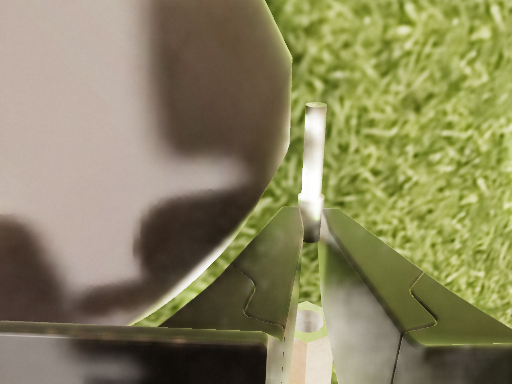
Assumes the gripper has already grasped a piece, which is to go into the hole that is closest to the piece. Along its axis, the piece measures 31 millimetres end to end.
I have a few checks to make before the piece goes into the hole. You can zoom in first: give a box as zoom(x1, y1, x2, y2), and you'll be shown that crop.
zoom(150, 50, 450, 350)
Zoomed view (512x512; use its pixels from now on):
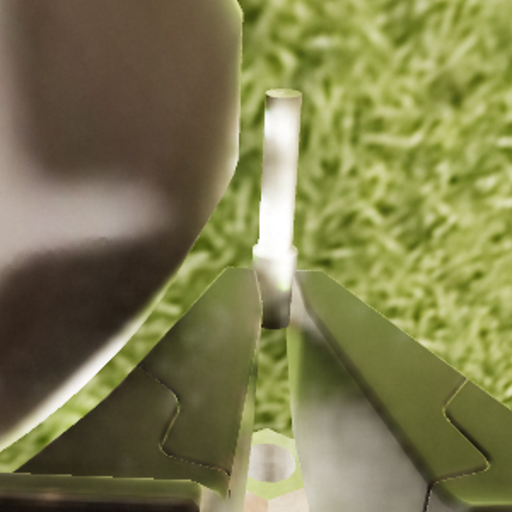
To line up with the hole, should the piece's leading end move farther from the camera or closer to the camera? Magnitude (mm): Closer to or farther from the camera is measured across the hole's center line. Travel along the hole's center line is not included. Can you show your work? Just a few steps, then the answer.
Leading end at (271, 318), hole at (267, 462)
Gap along the axis ≈ 26.9 mm
Pushed straight in, it lands at (264, 469)
Its miss has a component of 7.6 px closer to the camera
Scale that way ≈ 4.57 px/mm
Offset = 7.6 / 4.57 = 1.7 mm
Answer: 1.7 mm farther
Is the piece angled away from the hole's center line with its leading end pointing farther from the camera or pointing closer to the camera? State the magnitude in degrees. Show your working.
If it were straight, the piece would be seen about 58° from end-on
It's seen about 60° from end-on
Its rear end leans 60 - 58 = 2° farther from the camera, so its leading end points closer to the camera
Answer: 2 degrees closer
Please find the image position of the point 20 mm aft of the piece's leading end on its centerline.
(279, 179)
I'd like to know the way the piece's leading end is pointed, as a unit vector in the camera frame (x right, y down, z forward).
[0.00, 0.91, 0.42]
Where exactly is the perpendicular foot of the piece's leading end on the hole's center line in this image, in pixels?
(275, 312)
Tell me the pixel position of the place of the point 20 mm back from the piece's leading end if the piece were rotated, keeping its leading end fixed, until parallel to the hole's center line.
(277, 182)
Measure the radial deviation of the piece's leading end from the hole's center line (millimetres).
1.7
